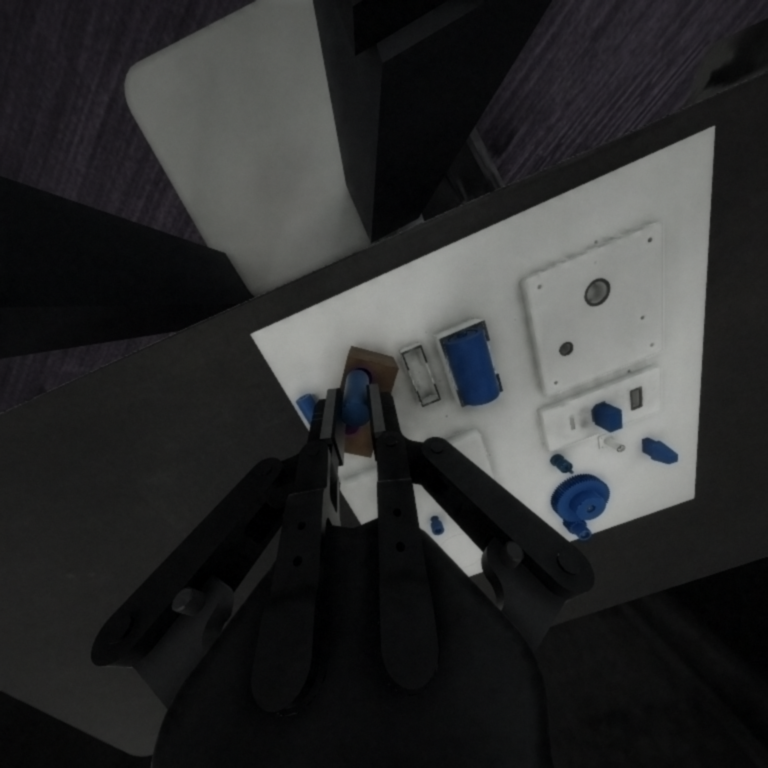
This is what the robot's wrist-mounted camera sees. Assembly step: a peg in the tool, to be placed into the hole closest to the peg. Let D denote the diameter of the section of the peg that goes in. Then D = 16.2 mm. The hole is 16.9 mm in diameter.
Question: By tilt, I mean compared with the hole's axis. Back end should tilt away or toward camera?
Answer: toward
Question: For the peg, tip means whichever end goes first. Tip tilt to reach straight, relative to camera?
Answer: 5° away from the camera.
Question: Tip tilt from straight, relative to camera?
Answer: 5° toward the camera.
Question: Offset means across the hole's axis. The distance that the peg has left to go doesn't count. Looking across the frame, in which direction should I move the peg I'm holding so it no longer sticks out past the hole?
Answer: To the right.
